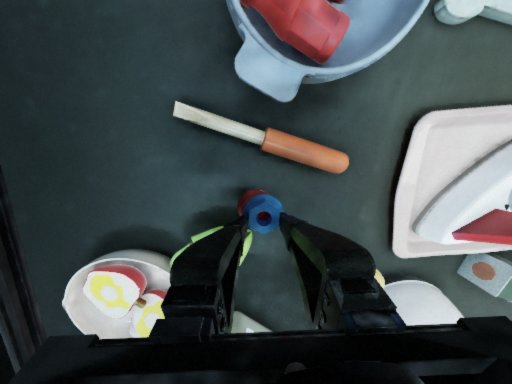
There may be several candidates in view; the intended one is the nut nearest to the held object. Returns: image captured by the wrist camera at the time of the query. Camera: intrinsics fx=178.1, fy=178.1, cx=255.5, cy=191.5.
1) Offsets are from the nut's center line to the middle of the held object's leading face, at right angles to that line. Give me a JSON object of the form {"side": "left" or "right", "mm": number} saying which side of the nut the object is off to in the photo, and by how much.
{"side": "right", "mm": 6}
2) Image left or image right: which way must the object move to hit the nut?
Image left
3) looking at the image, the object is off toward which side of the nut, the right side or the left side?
the right side
